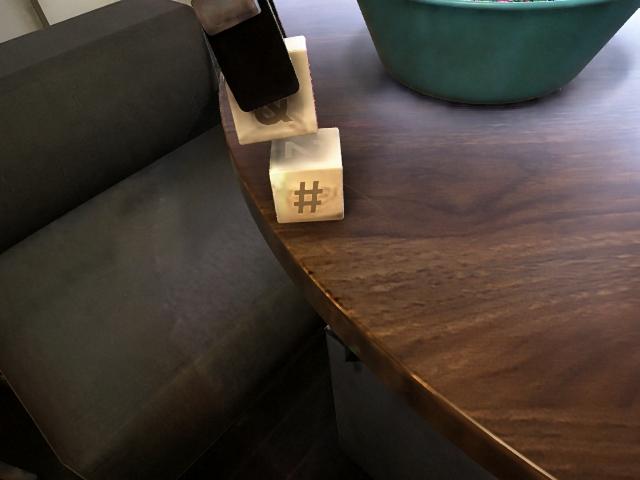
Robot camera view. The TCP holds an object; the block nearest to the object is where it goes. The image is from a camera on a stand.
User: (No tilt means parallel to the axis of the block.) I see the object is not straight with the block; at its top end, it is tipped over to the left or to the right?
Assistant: It is tipped to the left.

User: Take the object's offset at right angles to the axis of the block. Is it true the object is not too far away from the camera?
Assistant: Yes

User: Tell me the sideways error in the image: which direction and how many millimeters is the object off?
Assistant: Left, 9.2 mm

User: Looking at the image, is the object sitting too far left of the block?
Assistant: Yes

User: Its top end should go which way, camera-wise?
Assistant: Toward the camera.

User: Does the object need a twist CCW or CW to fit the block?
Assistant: It needs a 3° twist CW.
